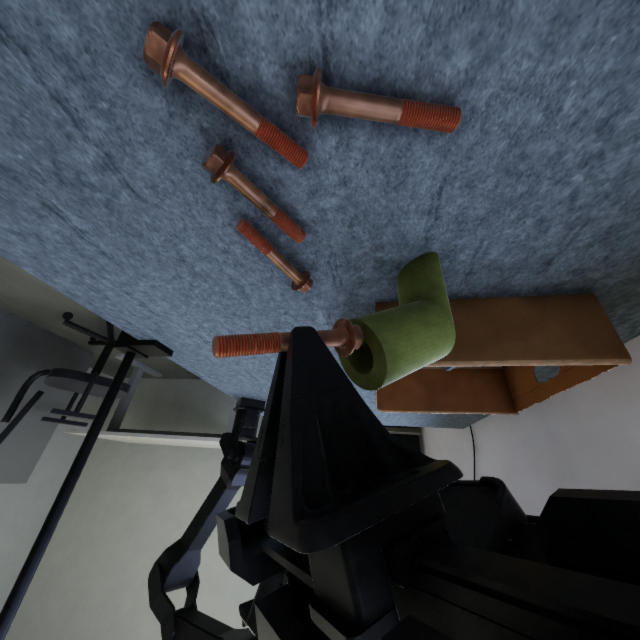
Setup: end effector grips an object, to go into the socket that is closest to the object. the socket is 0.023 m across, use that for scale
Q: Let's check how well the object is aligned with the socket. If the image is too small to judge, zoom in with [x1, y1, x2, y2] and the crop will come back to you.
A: [170, 210, 400, 440]
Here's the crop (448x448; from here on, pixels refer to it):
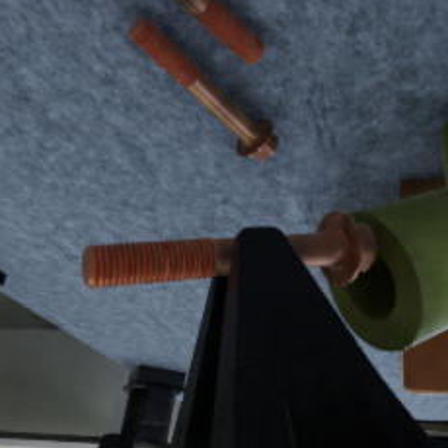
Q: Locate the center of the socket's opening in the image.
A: (368, 282)
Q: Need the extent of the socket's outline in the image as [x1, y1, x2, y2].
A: [343, 245, 396, 320]
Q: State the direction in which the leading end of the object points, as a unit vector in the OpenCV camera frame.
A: [0.86, -0.03, 0.52]
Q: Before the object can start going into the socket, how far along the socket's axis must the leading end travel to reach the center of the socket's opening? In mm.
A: 4.1 mm
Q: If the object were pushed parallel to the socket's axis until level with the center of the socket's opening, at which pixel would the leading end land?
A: (372, 242)
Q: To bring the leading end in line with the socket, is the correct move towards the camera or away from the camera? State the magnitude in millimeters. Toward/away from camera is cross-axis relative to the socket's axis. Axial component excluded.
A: 8.4 mm away
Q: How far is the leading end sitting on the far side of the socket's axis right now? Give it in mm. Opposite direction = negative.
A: -8.4
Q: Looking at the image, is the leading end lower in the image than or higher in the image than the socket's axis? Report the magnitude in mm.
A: 10.6 mm higher
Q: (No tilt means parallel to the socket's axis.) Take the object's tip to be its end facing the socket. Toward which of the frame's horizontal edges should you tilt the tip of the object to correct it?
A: Toward the top edge
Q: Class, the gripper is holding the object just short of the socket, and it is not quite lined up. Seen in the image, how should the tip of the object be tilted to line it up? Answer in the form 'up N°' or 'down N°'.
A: up 10°
